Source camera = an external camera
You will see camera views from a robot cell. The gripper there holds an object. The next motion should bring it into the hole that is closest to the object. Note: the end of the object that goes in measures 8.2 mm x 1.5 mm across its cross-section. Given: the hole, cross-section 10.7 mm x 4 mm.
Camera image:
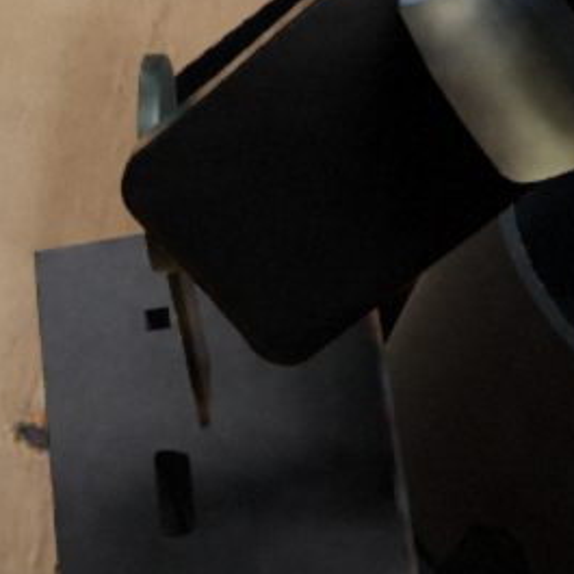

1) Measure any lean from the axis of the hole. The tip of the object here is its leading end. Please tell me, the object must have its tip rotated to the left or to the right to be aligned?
To the right.
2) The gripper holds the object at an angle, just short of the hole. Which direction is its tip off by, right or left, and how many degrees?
Left, 4 degrees
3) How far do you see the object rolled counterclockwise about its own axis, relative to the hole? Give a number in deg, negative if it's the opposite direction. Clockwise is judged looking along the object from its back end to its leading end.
-6
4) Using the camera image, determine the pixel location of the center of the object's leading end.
(205, 396)
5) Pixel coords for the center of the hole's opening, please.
(175, 492)
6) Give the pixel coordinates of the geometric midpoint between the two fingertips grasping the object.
(204, 234)
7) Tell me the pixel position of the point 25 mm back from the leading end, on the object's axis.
(183, 278)
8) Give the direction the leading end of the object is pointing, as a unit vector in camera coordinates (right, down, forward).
[0.13, 0.40, 0.91]
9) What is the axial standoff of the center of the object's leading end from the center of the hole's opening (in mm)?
19.9
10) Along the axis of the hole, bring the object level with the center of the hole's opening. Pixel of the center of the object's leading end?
(232, 474)
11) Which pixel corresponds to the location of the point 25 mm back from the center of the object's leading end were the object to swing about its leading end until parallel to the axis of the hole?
(165, 281)
